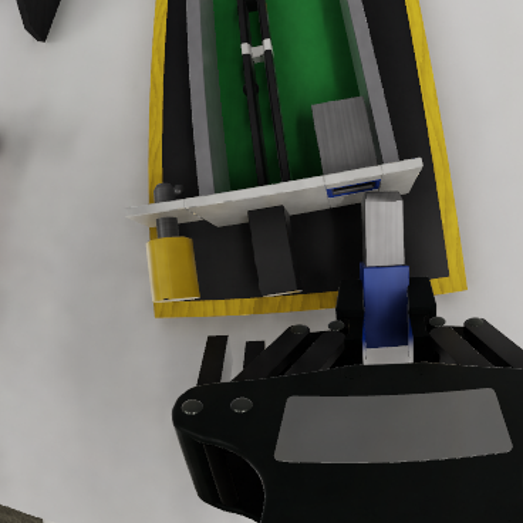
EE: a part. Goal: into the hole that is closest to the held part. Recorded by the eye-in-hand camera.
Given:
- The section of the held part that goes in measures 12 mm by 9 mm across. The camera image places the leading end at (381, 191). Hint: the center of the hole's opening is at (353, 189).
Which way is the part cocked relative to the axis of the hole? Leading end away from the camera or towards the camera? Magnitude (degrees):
Towards, 12 degrees
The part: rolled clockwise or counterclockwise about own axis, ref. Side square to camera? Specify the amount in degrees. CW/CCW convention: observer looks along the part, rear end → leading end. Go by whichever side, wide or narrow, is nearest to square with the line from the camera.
Clockwise, 8 degrees
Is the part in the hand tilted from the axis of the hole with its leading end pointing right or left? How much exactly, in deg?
Right, 10 degrees
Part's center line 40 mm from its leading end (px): (384, 315)
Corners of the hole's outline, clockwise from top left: (331, 189), (375, 181), (373, 188), (333, 196)
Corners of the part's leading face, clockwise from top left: (362, 192), (396, 190), (400, 191), (365, 192)
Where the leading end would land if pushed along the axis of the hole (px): (379, 183)
